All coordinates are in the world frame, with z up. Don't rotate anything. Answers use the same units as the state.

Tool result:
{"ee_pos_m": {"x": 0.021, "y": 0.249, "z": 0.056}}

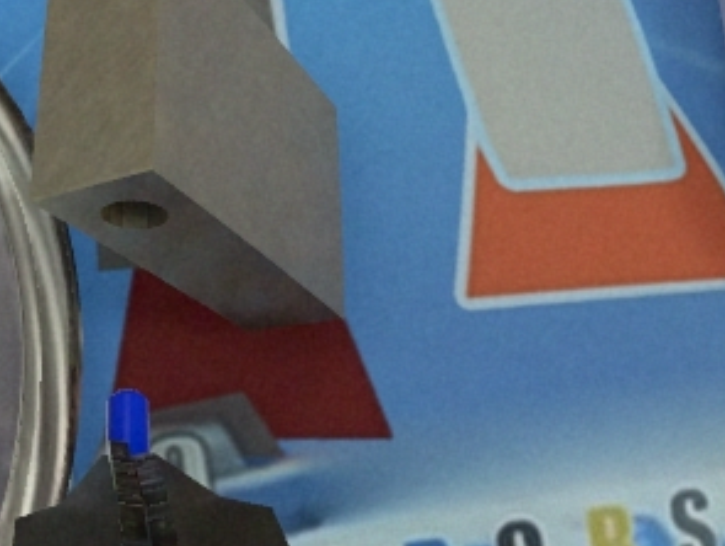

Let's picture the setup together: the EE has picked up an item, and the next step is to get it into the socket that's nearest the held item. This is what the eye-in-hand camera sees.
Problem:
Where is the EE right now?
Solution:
{"x": 0.021, "y": 0.249, "z": 0.056}
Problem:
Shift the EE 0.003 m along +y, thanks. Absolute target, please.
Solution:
{"x": 0.021, "y": 0.252, "z": 0.056}
